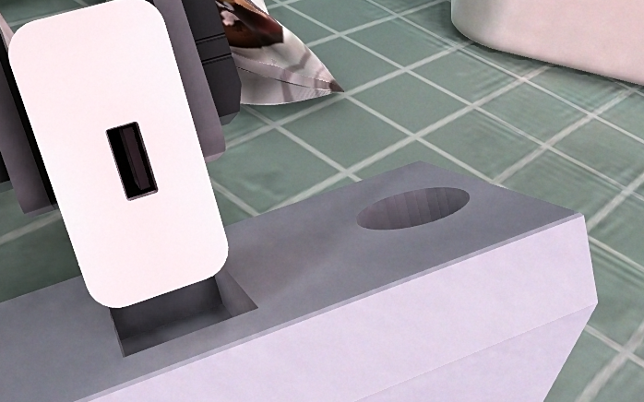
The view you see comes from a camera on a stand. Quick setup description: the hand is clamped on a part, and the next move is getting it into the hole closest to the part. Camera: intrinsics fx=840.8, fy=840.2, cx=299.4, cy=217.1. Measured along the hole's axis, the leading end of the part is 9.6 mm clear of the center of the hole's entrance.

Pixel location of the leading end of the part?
(148, 257)
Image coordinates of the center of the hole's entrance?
(170, 293)
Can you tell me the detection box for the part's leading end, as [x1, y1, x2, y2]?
[86, 216, 226, 313]
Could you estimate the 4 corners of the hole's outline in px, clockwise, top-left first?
(99, 281), (205, 245), (258, 308), (123, 357)
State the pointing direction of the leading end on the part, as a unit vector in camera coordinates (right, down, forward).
[0.24, 0.93, 0.29]
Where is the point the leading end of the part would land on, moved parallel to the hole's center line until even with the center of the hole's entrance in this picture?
(162, 299)
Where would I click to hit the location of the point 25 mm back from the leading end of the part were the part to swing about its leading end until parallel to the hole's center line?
(110, 140)
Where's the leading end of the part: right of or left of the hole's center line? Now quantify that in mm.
2.0 mm left
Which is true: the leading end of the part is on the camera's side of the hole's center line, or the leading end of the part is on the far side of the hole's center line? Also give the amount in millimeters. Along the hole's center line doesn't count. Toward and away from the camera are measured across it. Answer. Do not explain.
2.5 mm to the camera's side
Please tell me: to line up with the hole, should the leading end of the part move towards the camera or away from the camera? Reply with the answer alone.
Away
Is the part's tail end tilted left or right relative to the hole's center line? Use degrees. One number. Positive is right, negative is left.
0
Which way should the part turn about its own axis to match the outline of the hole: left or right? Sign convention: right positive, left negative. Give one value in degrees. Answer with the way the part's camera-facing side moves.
0
